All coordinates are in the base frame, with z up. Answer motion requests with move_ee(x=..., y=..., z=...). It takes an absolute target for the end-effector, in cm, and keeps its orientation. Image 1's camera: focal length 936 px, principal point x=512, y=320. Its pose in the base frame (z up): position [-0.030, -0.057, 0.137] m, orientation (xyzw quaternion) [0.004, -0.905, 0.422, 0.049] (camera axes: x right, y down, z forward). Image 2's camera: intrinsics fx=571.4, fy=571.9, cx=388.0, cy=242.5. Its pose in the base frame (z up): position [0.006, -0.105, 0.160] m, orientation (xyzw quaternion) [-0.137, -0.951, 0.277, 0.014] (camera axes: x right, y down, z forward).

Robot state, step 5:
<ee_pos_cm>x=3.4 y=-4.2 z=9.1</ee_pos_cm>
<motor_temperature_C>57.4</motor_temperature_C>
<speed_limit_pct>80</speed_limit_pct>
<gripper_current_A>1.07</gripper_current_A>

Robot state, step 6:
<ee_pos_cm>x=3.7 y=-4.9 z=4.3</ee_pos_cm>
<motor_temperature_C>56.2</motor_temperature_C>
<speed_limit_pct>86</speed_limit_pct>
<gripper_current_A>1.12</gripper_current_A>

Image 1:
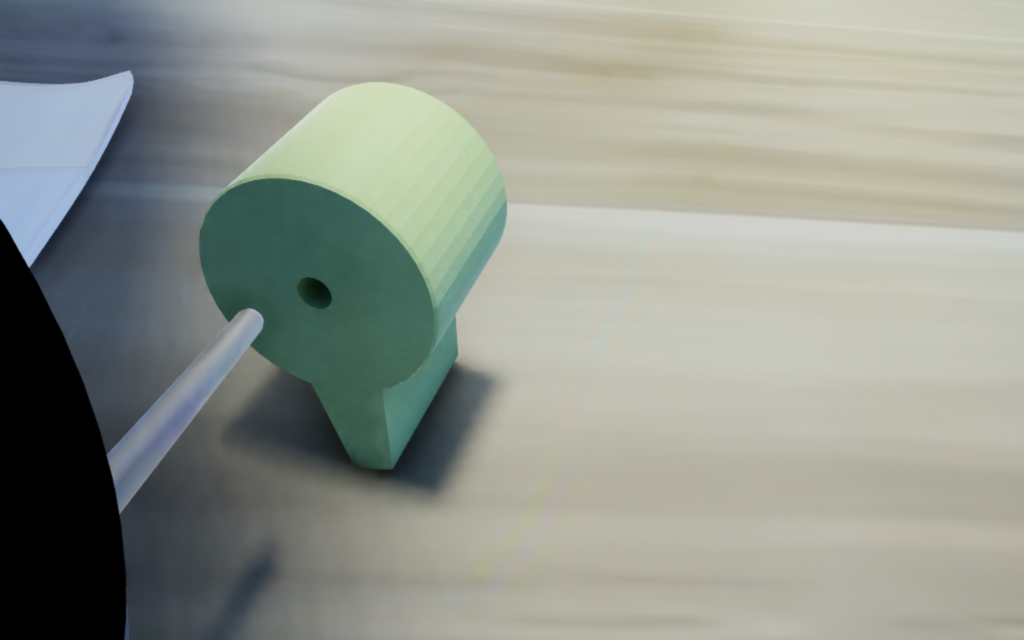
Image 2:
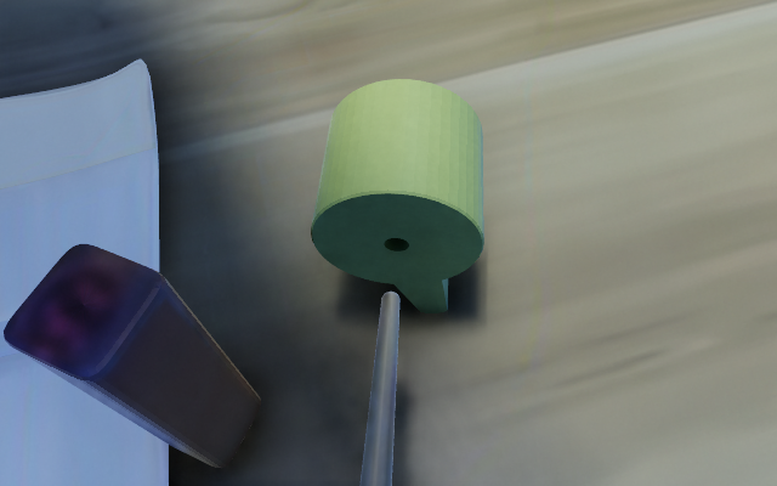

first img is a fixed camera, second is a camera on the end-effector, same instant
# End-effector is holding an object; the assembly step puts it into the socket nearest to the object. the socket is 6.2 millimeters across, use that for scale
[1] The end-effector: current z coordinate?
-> 4.3

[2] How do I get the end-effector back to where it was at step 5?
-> move_ee(x=3.4, y=-4.2, z=9.1)

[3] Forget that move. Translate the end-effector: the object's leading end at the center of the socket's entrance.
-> move_ee(x=3.1, y=-6.6, z=3.4)
